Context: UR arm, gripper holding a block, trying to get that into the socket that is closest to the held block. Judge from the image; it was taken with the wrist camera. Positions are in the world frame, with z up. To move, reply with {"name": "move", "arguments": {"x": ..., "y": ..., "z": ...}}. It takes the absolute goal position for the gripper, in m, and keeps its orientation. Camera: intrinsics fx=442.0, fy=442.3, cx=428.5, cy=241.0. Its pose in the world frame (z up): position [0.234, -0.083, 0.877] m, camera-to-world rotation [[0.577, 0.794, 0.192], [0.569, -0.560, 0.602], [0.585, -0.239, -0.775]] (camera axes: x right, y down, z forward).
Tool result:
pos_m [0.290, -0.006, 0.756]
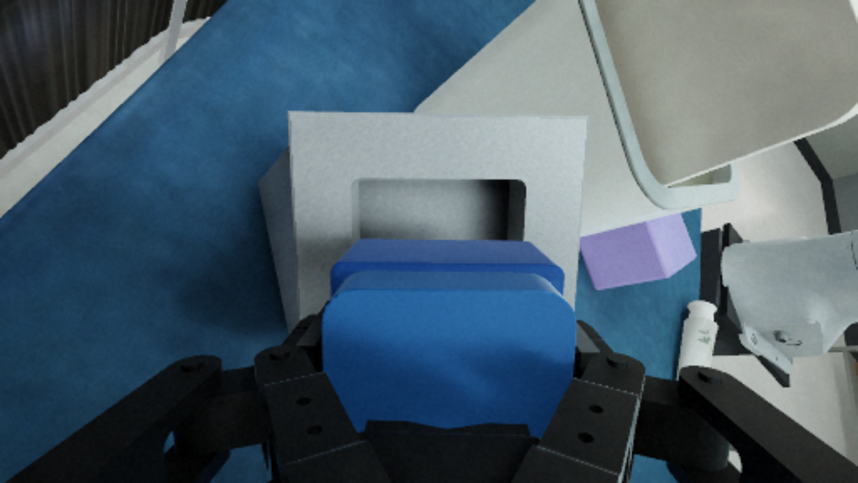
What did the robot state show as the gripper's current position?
[0.290, -0.006, 0.756]
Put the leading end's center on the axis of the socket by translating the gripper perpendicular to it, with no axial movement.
{"name": "move", "arguments": {"x": 0.274, "y": 0.002, "z": 0.763}}
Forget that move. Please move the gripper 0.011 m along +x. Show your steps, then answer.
Now at [0.290, -0.006, 0.756]
Move by [0.011, 0.000, 0.000]
x: 0.290 + 0.011 = 0.301
y: -0.006 + 0.000 = -0.006
z: 0.756 + 0.000 = 0.756
Final answer: {"name": "move", "arguments": {"x": 0.301, "y": -0.006, "z": 0.756}}
